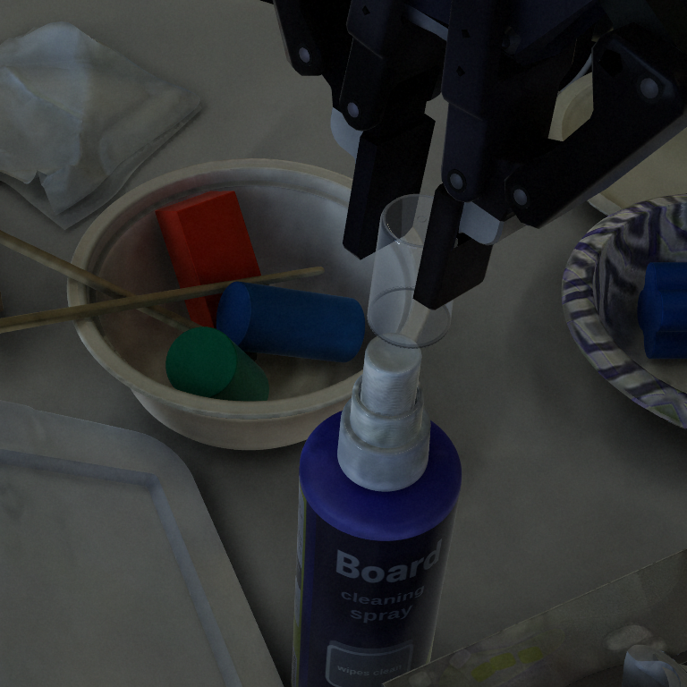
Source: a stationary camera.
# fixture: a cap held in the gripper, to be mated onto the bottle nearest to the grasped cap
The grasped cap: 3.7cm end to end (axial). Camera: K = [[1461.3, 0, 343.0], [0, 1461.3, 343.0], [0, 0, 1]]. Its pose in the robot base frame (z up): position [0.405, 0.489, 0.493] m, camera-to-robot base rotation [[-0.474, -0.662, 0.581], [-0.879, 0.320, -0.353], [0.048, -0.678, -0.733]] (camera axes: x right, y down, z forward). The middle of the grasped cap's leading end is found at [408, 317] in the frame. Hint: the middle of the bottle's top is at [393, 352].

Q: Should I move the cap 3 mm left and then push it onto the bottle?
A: Yes. It's already straight, so go ahead.
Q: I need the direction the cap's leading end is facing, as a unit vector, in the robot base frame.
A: [0.01, 0.00, -1.00]
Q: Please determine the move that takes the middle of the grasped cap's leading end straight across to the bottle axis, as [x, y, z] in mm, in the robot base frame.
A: [2.0, 2.4, 0.0]
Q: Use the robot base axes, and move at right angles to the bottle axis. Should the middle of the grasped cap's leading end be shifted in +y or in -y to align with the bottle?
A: +y
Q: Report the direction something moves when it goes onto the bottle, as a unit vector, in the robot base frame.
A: [0.00, 0.00, -1.00]
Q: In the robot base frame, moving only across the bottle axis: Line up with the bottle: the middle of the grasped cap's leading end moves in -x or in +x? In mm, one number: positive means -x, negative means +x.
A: -2
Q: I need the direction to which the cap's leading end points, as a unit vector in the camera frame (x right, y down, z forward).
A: [-0.06, 0.67, 0.74]
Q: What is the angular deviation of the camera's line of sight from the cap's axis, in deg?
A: 44°
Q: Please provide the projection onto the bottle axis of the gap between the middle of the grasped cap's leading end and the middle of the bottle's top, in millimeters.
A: 15 mm
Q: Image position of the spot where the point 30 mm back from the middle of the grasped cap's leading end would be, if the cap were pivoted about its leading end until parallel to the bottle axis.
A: [418, 237]
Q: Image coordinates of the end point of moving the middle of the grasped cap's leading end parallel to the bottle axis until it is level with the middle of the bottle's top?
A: [404, 354]
